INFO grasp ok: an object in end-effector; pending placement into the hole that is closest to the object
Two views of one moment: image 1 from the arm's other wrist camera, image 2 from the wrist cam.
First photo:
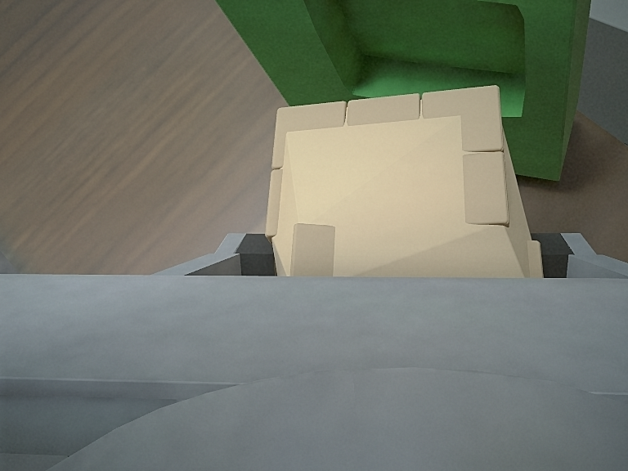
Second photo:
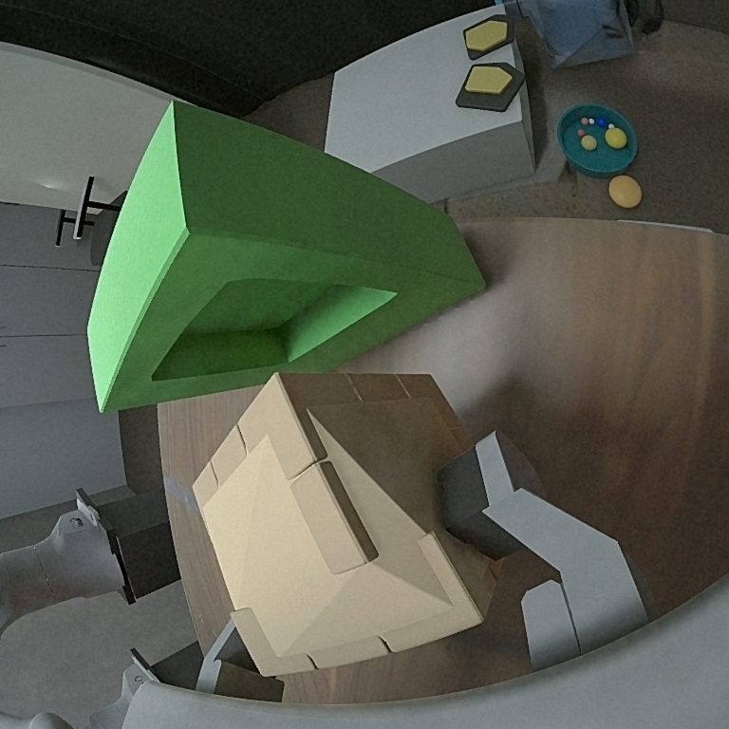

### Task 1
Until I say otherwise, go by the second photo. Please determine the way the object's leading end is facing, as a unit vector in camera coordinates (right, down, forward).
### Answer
[-0.45, -0.79, 0.42]

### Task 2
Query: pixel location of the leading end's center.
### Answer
(310, 431)

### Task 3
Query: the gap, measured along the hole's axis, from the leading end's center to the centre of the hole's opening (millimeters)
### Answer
29.5 mm

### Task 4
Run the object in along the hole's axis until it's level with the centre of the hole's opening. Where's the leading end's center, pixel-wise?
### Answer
(277, 334)

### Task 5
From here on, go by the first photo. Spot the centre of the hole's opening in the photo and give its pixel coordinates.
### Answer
(419, 58)

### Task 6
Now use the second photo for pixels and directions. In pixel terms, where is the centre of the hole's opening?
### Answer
(269, 336)

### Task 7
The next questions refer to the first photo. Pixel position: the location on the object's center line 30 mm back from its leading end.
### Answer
(397, 252)

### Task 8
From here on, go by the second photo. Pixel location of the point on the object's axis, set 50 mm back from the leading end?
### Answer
(395, 597)

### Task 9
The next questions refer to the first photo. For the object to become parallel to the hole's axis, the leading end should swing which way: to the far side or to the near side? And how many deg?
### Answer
near side, 12 deg

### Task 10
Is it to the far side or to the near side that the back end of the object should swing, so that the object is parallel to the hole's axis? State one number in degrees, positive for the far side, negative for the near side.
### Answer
12

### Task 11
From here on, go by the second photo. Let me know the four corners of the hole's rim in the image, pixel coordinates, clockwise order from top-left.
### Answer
(225, 276), (404, 291), (290, 363), (146, 383)

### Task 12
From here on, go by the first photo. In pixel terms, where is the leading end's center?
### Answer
(398, 154)

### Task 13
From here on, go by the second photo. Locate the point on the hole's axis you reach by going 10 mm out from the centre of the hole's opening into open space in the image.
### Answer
(279, 368)

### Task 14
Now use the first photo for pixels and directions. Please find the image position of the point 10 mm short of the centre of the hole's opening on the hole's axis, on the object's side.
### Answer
(410, 89)

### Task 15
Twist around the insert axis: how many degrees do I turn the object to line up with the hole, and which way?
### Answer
2°, counterclockwise

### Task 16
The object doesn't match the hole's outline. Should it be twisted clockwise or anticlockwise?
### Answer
anticlockwise

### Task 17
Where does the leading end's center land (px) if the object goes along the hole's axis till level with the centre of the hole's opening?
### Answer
(425, 62)

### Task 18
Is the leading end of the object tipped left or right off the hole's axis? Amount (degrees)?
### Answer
left, 14 deg

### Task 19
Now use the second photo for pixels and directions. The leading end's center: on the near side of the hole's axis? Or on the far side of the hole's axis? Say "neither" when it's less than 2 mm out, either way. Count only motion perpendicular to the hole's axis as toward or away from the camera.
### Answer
neither
